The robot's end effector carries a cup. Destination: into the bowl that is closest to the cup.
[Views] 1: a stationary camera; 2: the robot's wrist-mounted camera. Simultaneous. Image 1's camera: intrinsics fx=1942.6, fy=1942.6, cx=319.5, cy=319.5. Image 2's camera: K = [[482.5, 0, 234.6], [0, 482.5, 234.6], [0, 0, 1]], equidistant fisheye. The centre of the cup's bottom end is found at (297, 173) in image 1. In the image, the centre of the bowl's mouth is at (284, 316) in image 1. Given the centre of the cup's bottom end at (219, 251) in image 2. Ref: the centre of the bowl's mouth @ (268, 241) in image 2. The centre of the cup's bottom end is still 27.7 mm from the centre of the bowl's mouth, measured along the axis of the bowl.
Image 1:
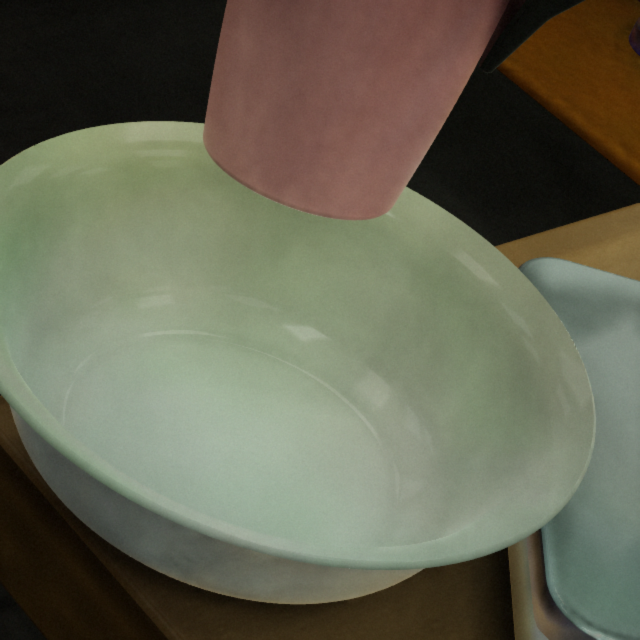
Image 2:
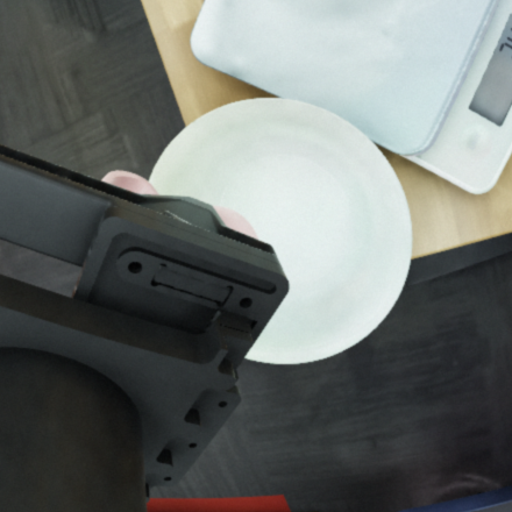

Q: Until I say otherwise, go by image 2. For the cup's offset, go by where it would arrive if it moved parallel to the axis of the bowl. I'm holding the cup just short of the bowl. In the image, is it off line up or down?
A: up

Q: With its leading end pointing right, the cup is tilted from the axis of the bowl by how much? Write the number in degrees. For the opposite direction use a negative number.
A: 9

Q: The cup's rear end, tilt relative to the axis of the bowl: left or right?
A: Left

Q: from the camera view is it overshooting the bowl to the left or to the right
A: to the left

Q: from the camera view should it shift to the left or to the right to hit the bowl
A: to the right

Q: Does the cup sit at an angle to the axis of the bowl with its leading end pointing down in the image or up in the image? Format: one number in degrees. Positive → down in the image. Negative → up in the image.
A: 5

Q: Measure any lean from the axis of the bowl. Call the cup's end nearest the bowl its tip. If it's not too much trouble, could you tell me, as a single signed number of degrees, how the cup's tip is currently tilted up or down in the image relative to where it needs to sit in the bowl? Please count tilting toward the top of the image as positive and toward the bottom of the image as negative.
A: -5°
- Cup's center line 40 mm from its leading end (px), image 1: (355, 18)
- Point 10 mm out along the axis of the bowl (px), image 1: (297, 284)
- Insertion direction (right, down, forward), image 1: [-0.31, 0.76, 0.58]
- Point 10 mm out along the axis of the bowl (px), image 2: (264, 247)
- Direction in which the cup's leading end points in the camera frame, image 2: [0.43, -0.17, 0.89]
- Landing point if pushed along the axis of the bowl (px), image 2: (235, 236)
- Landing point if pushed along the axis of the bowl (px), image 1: (262, 264)

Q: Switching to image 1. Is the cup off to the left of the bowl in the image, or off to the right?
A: It's off to the left.

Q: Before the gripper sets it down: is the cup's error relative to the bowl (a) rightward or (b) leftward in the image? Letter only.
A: b
